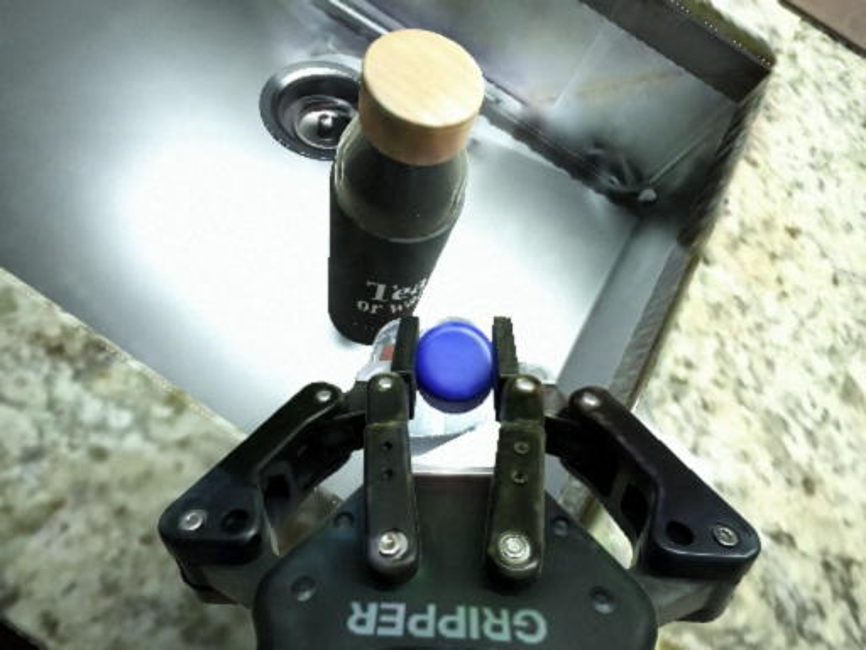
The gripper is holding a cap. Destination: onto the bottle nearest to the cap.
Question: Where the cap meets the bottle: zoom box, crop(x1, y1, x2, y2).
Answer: crop(350, 270, 570, 490)
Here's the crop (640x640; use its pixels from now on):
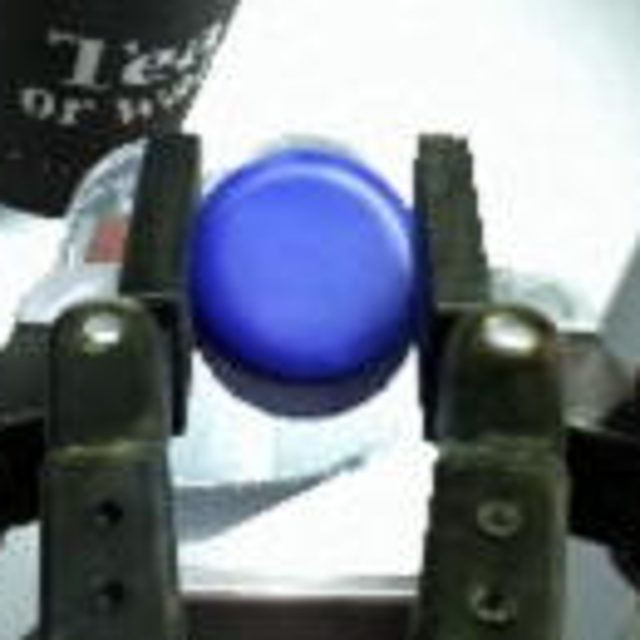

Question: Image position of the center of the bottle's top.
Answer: [315, 213]

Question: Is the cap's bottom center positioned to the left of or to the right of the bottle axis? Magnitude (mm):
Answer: 3.4 mm left

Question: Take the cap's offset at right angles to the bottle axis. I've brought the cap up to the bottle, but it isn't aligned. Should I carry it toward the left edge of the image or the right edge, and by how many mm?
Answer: The right edge, 3.4 mm

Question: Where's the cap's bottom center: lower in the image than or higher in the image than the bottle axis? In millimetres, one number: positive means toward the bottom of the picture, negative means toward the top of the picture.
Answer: 15.3

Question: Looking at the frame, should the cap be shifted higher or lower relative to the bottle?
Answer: Higher

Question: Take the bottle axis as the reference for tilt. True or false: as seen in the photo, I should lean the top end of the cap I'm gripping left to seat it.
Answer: False

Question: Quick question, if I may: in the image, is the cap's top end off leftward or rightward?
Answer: It is off 14° leftward.

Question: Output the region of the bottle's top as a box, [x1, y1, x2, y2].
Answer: [229, 131, 399, 299]

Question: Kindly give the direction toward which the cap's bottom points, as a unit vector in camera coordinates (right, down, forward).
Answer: [0.04, 0.36, 0.93]

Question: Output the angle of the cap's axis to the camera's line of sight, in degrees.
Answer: 15

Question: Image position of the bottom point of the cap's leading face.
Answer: [305, 421]

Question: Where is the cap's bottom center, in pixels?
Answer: [303, 306]

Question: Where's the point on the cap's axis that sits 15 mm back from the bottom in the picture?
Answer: [304, 274]

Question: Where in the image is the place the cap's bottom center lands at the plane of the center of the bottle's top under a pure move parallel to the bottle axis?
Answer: [293, 316]

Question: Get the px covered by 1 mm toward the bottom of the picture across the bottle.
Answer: 6.6

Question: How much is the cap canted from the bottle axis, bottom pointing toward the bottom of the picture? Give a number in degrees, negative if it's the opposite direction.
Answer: 1
